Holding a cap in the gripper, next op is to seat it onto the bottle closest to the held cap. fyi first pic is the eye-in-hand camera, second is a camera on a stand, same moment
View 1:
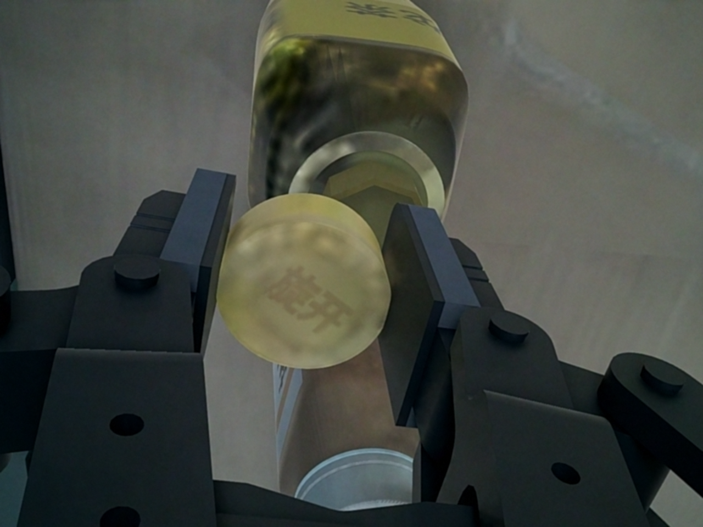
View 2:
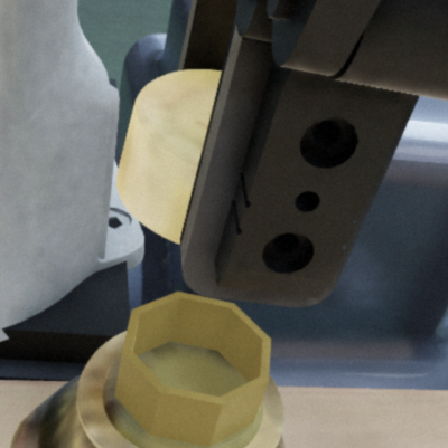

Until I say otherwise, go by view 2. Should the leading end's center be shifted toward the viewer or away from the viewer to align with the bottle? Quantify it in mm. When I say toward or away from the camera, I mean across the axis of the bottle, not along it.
toward, 15.1 mm
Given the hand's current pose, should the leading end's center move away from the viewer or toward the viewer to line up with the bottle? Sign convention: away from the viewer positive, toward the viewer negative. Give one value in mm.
-15.1
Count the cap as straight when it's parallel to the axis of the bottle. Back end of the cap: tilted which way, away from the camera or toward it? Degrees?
Away from the camera, 2°
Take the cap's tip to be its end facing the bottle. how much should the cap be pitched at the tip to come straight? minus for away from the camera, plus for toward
-2°
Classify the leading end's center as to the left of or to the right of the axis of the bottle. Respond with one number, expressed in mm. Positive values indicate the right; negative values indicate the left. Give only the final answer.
-3.9
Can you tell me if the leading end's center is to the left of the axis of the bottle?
yes
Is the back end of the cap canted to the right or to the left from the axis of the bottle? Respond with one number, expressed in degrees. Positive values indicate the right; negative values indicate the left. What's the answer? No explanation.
1
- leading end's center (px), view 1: (301, 264)
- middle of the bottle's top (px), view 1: (374, 233)
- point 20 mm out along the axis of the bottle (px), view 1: (384, 282)
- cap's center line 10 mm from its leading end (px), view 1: (301, 290)
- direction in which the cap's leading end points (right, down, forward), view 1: [-0.05, -0.46, 0.88]
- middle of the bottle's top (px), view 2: (198, 344)
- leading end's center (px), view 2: (209, 197)
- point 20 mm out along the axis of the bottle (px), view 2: (224, 246)
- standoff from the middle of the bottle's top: 17.0 mm
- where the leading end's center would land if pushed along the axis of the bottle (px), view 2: (190, 279)
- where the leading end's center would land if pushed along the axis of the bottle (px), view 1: (301, 223)
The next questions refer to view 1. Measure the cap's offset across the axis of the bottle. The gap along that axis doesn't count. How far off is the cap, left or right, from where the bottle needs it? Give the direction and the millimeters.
15.0 mm left
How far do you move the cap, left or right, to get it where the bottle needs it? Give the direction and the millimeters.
15.0 mm right
